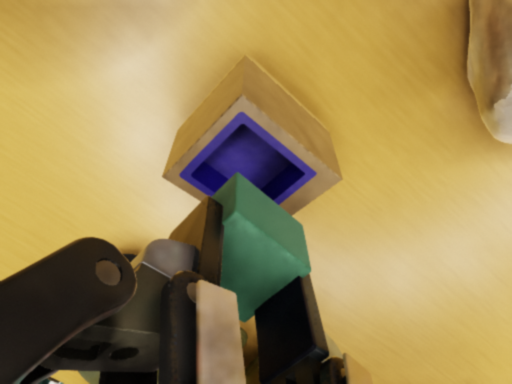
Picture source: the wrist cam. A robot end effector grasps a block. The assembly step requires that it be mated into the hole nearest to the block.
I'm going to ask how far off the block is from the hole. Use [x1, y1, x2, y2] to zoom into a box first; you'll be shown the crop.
[130, 80, 390, 340]
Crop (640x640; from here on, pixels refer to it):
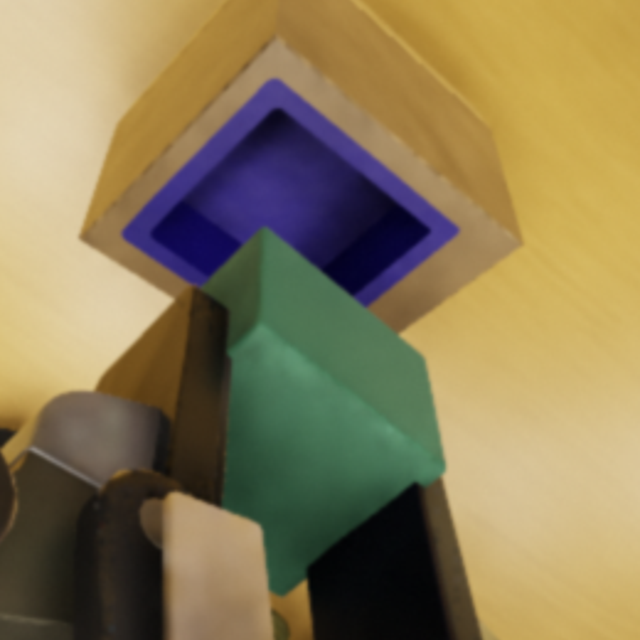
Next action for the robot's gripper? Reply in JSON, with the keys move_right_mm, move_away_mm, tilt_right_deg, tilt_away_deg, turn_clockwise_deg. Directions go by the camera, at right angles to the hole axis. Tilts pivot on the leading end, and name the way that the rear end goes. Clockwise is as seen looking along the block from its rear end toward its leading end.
{"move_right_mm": 1.5, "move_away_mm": -3.2, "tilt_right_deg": -3, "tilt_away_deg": 11, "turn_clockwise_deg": -2}
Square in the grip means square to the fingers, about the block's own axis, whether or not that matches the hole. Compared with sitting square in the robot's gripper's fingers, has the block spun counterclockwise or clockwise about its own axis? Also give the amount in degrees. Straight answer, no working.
Clockwise, 2 degrees
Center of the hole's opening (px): [290, 234]
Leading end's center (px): [275, 360]
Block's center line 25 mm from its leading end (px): [278, 473]
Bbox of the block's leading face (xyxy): [139, 225, 423, 475]
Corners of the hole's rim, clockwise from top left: [144, 235], [276, 105], [436, 233], [300, 338]
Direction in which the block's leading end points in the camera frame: [-0.05, -0.50, 0.86]
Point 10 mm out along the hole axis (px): [288, 271]
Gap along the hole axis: 27.8 mm
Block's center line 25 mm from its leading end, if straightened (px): [268, 497]
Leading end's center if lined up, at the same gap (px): [285, 346]
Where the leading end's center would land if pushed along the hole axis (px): [281, 248]
